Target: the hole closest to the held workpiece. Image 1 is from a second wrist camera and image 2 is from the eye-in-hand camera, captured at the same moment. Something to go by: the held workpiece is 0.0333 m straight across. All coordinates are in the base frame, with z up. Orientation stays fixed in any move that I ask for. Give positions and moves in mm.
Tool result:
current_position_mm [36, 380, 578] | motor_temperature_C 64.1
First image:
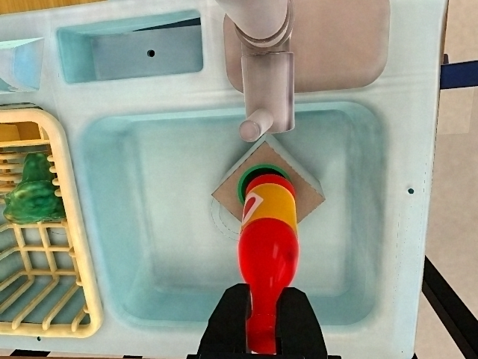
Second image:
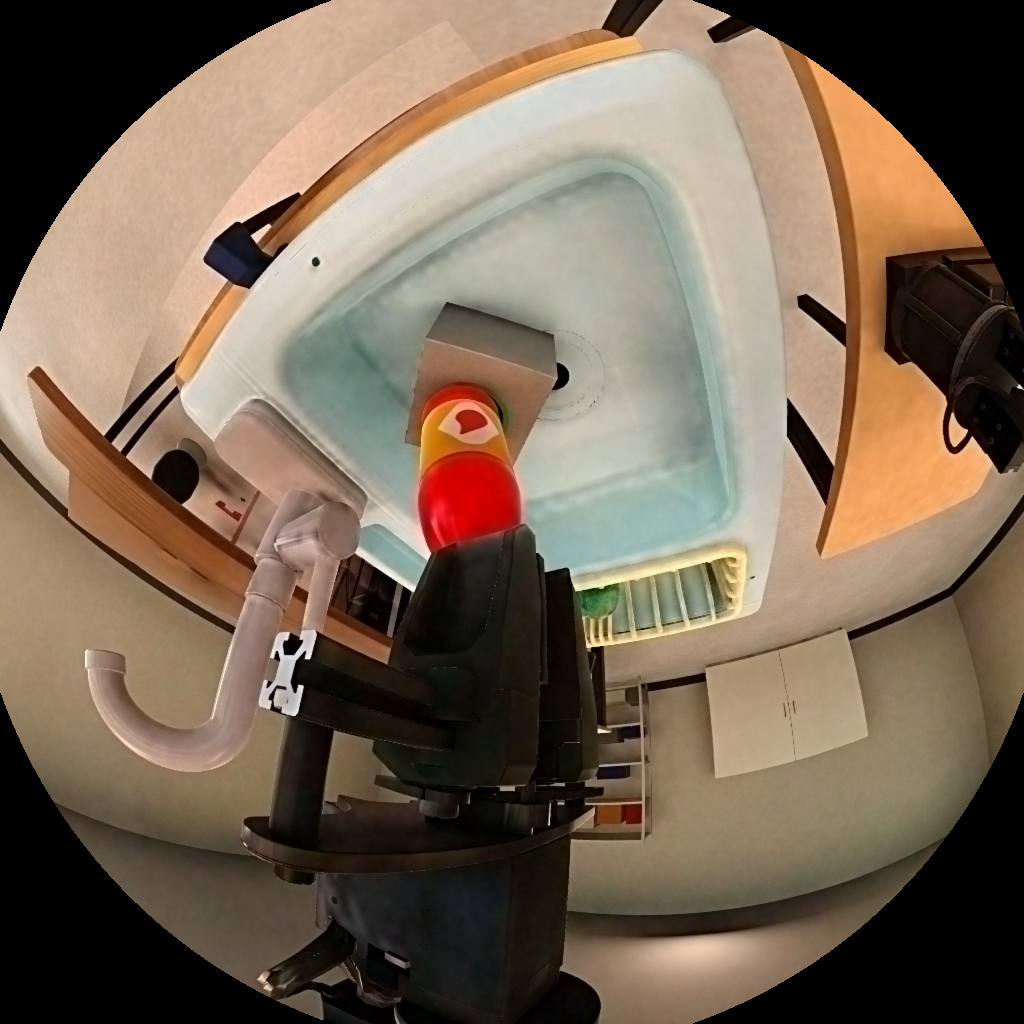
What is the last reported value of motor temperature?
64.1 C

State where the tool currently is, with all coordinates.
[36, 380, 578]
